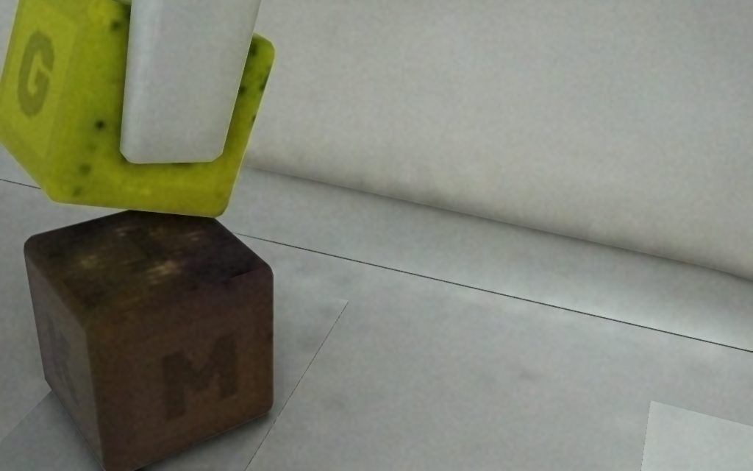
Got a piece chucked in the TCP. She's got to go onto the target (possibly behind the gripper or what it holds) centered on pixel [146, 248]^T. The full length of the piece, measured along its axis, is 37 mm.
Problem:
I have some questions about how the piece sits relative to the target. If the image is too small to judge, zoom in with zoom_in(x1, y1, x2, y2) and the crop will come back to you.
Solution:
zoom_in(0, 31, 440, 471)
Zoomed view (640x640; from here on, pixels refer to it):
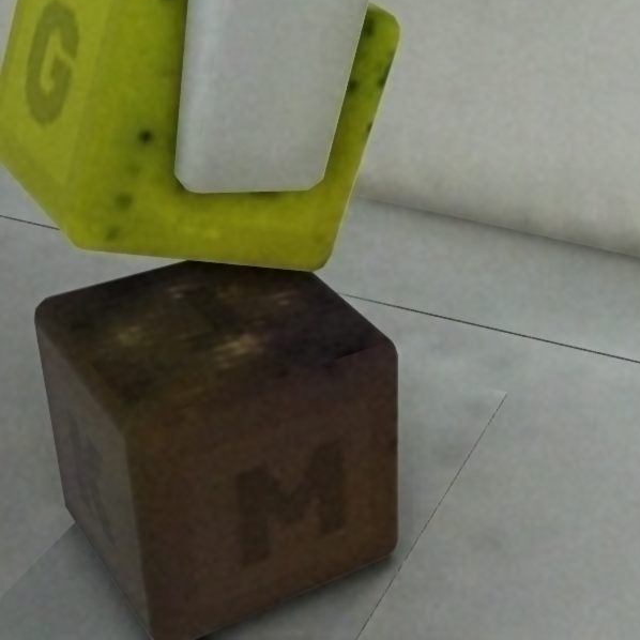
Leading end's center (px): (154, 214)
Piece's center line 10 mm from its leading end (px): (173, 145)
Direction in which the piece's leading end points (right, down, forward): [-0.33, 0.90, 0.27]
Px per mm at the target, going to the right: 7.9
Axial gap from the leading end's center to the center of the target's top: 0.8 cm
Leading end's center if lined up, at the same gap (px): (207, 263)
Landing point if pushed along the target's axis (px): (159, 266)
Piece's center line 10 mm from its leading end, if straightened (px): (146, 146)
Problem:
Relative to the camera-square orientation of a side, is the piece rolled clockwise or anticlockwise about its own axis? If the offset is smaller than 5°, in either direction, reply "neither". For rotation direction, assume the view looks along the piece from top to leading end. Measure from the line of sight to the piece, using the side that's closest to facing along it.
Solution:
Anticlockwise
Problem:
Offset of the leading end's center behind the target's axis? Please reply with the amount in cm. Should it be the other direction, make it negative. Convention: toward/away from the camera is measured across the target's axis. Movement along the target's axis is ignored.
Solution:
1.5
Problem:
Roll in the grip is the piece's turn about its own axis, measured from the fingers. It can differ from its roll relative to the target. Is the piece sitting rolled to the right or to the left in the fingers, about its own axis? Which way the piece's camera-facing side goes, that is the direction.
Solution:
Right
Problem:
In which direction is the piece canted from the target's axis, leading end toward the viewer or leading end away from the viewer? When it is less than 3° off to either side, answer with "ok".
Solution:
Toward
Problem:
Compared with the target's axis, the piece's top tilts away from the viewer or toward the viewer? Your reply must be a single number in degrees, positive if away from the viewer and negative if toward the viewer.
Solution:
8
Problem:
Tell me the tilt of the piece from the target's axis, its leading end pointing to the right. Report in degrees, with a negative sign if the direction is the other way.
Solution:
-19
